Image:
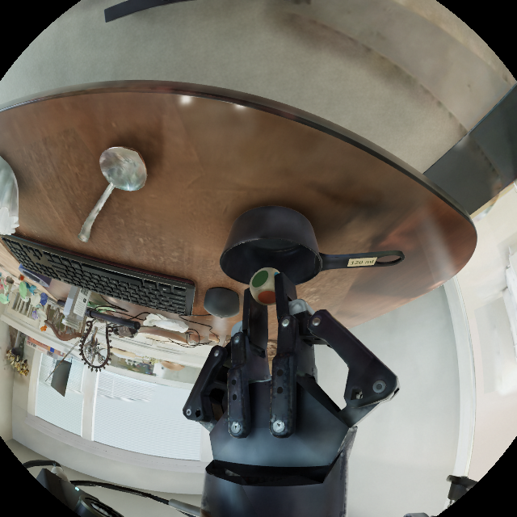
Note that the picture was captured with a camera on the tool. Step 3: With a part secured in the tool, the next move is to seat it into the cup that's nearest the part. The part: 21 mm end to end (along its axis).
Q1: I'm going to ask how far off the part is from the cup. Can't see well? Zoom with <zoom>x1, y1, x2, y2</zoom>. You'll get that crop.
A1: <zoom>170, 130, 360, 320</zoom>
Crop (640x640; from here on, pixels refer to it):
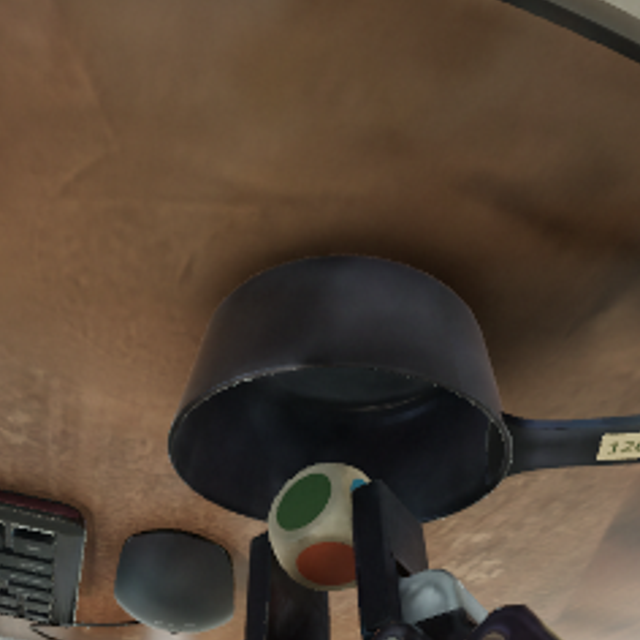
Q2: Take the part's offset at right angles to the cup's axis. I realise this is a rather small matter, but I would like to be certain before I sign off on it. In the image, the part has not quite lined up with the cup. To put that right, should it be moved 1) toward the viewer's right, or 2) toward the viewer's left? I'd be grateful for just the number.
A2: 1
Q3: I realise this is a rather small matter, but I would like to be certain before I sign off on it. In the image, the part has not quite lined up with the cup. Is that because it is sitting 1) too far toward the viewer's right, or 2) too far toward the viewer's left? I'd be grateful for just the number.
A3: 2
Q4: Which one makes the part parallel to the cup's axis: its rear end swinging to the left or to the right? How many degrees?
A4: 1° left
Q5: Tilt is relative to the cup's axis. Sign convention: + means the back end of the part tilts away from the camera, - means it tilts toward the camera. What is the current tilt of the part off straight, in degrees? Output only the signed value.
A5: -18
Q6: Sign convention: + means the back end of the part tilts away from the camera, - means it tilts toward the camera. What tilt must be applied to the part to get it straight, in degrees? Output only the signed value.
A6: +18
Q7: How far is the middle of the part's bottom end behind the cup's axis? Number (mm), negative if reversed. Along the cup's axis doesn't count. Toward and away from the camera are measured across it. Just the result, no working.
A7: -4
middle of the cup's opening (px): [338, 463]
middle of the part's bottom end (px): [331, 493]
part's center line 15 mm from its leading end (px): [330, 542]
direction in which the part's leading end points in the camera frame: [0.04, -0.65, 0.75]
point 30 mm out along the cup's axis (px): [333, 579]
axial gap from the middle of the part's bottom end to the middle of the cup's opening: 10 mm
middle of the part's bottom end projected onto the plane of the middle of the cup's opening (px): [332, 455]
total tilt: 18°
